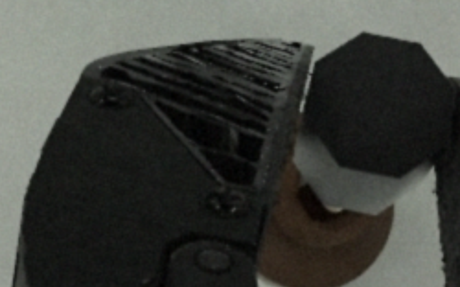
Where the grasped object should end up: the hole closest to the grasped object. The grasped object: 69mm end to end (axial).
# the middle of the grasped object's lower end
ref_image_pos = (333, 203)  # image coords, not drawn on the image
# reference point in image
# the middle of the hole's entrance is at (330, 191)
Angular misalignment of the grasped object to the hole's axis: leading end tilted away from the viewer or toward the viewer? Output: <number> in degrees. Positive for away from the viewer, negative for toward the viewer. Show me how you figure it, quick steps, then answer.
Leading end at (333, 203)
50 mm back along its center line: (364, 138)
If it were straight, that would be at (426, 167)
The difference has a component of 43.2 px toward the viewer
At about 5.47 px/mm, that's 43.2 / 5.47 = 7.9 mm
Its rear end leans asin(7.9 / 50) = 9° that way, so its leading end points away from the viewer
Final answer: 9

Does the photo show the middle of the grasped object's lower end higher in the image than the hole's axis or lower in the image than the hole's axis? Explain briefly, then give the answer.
Leading end at (333, 203), hole at (330, 191)
Gap along the axis ≈ 0.8 mm
Pushed straight in, it lands at (332, 203)
Its miss has a component of 12.3 px toward the bottom of the picture
Scale that way ≈ 4.79 px/mm
Offset = 12.3 / 4.79 = 2.6 mm
Final answer: lower

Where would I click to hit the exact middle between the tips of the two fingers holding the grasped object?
(374, 88)

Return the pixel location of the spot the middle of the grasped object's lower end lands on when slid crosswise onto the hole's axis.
(331, 190)
